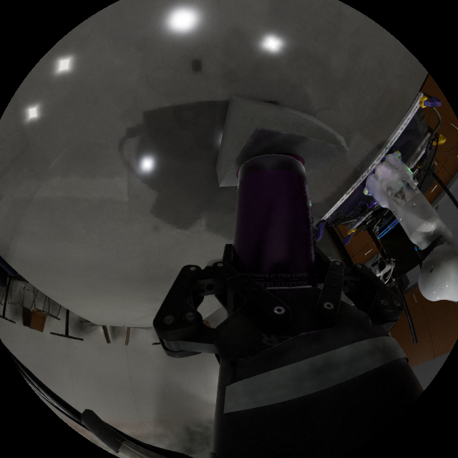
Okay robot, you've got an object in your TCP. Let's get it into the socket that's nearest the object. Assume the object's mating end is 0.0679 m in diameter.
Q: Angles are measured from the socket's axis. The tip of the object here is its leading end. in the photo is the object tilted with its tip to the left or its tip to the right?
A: right
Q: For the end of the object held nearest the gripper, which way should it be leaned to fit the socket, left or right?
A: right
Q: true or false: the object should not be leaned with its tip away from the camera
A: true
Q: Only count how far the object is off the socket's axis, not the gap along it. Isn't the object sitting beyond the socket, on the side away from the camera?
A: No
